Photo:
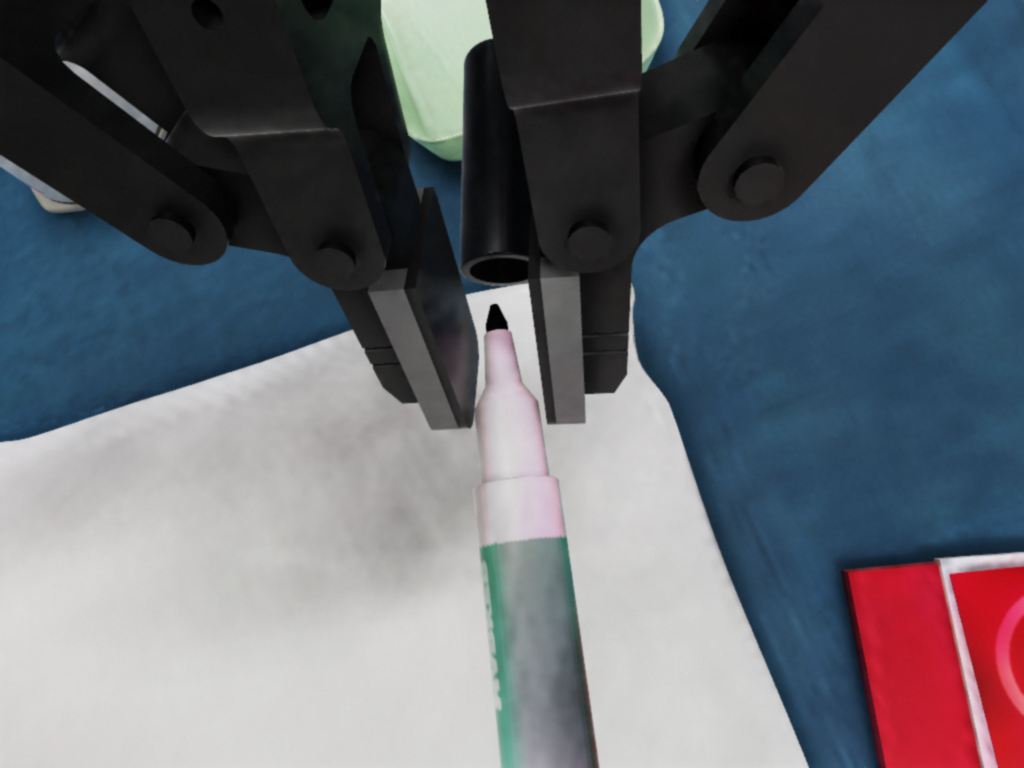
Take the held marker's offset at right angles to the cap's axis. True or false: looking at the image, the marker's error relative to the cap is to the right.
False
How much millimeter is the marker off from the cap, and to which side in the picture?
1.9 mm to the left
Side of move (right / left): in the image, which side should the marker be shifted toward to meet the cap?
Right
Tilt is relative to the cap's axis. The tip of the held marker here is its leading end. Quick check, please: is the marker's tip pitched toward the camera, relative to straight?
No
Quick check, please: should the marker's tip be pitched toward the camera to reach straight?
Yes
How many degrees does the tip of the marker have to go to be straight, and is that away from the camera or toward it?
6.9°, toward the camera
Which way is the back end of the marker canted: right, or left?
It's canted right.
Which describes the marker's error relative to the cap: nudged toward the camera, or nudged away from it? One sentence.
It's nudged away from the camera.
